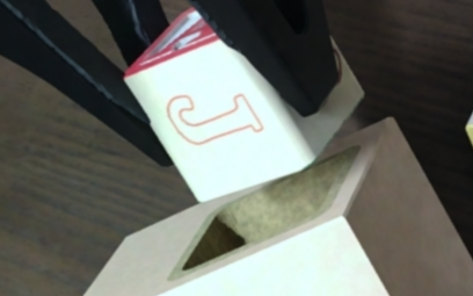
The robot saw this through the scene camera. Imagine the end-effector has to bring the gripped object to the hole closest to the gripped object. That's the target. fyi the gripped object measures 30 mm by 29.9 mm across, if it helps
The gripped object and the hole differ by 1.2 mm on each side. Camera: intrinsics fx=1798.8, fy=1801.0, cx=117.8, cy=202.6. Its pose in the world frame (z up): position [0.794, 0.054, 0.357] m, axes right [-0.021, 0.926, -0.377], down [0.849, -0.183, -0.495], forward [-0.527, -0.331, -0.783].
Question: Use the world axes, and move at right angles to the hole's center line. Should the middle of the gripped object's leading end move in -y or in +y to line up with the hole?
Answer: -y
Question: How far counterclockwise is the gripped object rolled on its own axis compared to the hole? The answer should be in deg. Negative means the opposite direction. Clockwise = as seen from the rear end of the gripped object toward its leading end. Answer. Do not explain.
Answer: -15.3
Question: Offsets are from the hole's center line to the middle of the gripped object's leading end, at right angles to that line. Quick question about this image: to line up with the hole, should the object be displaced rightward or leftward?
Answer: It should be displaced leftward.
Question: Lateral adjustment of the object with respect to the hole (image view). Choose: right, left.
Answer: Left
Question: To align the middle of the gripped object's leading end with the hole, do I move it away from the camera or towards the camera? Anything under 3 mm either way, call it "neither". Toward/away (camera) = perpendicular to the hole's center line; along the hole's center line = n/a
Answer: neither
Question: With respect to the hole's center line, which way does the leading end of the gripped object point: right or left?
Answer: Right
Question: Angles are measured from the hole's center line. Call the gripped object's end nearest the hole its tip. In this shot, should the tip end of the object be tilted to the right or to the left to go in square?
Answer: It should be tilted to the left.
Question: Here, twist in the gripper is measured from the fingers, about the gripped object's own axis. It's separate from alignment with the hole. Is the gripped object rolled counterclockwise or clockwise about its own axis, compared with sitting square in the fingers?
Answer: Clockwise
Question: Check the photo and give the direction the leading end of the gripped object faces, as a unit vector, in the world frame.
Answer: [0.54, 0.25, -0.81]
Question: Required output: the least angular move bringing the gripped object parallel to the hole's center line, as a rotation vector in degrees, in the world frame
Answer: [0, -4, -1]
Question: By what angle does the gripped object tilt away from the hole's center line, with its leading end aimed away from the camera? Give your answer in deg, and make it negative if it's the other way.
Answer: +4.0
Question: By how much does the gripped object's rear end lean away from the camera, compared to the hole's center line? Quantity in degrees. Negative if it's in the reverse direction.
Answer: -4.0
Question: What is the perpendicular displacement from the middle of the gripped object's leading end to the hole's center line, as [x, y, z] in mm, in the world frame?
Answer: [3.1, -8.8, -0.4]
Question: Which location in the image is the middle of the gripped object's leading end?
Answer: (282,148)
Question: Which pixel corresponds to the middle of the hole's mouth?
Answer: (265,211)
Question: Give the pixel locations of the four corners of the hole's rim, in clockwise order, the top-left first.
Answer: (218,210), (349,151), (318,213), (177,274)
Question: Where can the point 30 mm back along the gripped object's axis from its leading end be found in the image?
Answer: (205,23)
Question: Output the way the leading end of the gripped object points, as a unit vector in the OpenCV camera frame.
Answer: [0.52, 0.81, 0.27]
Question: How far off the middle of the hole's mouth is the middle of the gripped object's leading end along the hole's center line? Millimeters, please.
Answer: 10 mm
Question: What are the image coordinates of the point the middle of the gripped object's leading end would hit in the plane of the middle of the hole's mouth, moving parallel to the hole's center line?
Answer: (306,189)
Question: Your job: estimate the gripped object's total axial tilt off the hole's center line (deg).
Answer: 4.3°
